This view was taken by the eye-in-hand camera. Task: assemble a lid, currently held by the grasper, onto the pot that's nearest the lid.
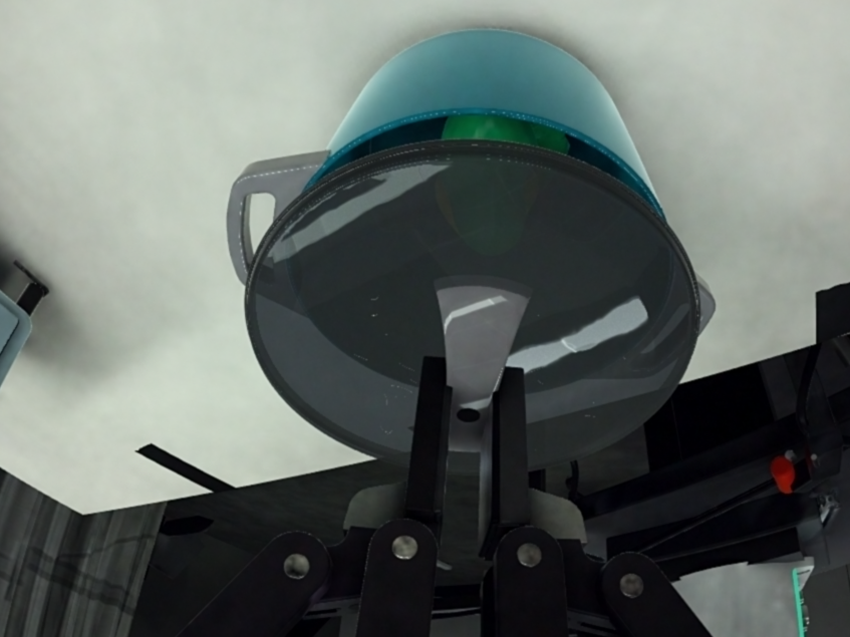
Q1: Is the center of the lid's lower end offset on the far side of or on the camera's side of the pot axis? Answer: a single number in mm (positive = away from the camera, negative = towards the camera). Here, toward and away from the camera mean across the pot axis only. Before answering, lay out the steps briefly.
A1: Leading end at (470, 350), pot at (476, 290)
Gap along the axis ≈ 25.5 mm
Pushed straight on, it lands at (475, 279)
Its miss has a component of 11.8 px towards the camera
Scale that way ≈ 2.51 px/mm
Offset = 11.8 / 2.51 = 4.7 mm
So: -4.7
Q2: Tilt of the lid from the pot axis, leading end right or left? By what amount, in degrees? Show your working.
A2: Leading end at (470, 350)
10 mm back along its center line: (469, 382)
If it were straight, that would be at (468, 384)
The difference has a component of 0.9 px right
At about 4.26 px/mm, that's 0.9 / 4.26 = 0.2 mm
Its rear end leans asin(0.2 / 10) = 1° that way, so its leading end points left
So: Left, 1 deg
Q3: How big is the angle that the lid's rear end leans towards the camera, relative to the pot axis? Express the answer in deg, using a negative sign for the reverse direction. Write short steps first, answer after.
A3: Leading end at (470, 350)
10 mm back along its center line: (469, 382)
If it were straight, that would be at (468, 384)
The difference has a component of 1.8 px towards the camera
At about 2.4 px/mm, that's 1.8 / 2.4 = 0.8 mm
Its rear end leans asin(0.8 / 10) = 5° that way, so its leading end points away from the camera
So: 5
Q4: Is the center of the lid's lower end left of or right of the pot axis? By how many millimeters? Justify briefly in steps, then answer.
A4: Leading end at (470, 350), pot at (476, 290)
Gap along the axis ≈ 25.5 mm
Pushed straight on, it lands at (475, 279)
Its miss has a component of 1.9 px left
Scale that way ≈ 3.54 px/mm
Offset = 1.9 / 3.54 = 0.5 mm
So: Left, 0.5 mm
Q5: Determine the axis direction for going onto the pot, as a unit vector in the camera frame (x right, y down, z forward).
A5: [0.07, -0.81, 0.59]
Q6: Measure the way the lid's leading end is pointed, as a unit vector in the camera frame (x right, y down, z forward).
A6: [0.04, -0.76, 0.64]
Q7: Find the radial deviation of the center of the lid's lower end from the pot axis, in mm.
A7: 4.7 mm
